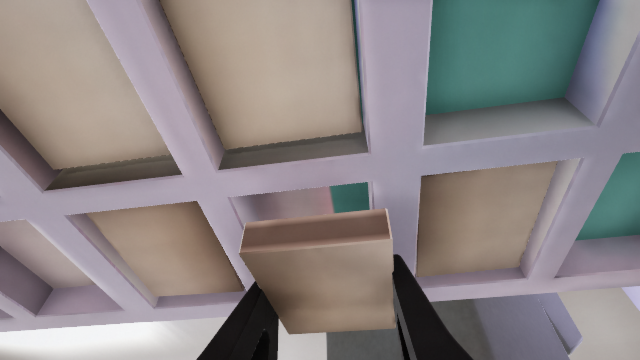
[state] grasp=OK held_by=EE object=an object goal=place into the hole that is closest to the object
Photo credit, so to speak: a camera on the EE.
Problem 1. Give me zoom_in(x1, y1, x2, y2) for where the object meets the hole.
zoom_in(150, 60, 450, 360)
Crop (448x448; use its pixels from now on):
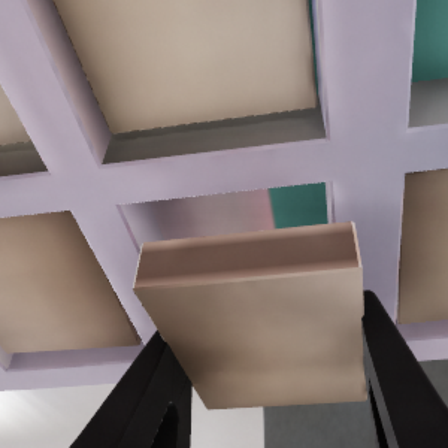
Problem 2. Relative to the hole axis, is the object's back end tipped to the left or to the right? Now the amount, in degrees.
left, 1°
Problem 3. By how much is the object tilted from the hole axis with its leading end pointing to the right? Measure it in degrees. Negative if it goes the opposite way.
1
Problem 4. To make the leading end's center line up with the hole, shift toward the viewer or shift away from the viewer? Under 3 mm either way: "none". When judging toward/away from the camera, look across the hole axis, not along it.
none
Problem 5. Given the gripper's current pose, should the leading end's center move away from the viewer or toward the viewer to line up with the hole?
away
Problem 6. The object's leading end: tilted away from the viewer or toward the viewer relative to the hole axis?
toward
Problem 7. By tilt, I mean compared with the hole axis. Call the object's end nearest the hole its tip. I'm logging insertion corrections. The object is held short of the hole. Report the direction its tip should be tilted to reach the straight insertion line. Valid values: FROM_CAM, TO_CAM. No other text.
FROM_CAM
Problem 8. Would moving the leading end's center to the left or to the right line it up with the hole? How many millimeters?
left, 5 mm
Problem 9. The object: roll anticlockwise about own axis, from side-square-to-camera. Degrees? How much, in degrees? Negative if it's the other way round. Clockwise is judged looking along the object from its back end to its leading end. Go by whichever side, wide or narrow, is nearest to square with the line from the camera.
8
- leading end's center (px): (267, 309)
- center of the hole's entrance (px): (246, 285)
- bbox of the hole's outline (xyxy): [117, 181, 341, 357]
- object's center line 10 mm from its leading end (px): (268, 354)
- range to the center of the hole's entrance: 11.5 cm
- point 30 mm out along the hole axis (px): (245, 423)
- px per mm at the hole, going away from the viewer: 2.7
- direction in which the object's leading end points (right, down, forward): [0.01, -0.71, 0.71]
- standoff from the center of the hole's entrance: 7 mm
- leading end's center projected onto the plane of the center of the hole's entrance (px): (266, 280)
